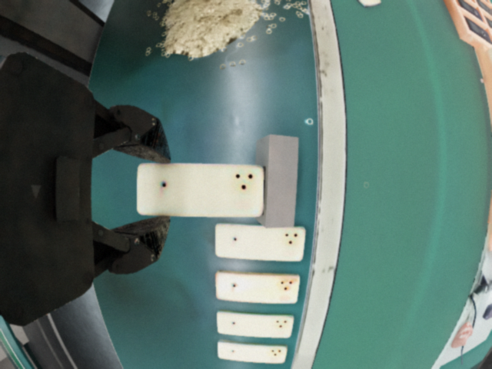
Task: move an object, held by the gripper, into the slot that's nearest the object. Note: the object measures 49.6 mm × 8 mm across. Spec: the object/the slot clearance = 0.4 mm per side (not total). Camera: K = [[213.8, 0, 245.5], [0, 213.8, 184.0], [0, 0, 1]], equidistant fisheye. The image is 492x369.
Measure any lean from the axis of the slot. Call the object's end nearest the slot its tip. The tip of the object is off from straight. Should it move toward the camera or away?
away
